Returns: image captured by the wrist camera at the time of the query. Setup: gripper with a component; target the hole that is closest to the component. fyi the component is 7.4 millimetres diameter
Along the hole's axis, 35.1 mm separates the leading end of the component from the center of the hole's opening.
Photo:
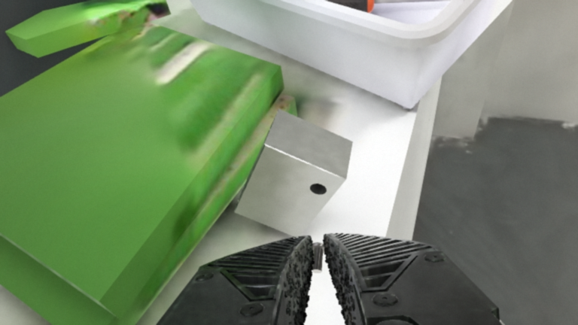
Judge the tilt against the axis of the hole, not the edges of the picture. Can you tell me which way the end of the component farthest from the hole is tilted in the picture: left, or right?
Right

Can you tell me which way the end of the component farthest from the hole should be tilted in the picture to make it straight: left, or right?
Left

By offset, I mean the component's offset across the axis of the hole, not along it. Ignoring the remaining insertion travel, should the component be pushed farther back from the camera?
Yes.

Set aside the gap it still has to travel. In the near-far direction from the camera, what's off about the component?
It's too near the camera.
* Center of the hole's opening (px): (318, 189)
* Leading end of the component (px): (318, 245)
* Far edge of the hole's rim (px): (317, 194)
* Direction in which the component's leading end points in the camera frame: [0.11, -0.78, 0.62]
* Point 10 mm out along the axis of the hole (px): (314, 205)
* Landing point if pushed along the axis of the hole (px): (332, 180)
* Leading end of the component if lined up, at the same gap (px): (303, 252)
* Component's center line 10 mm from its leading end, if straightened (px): (314, 267)
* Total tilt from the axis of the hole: 8°
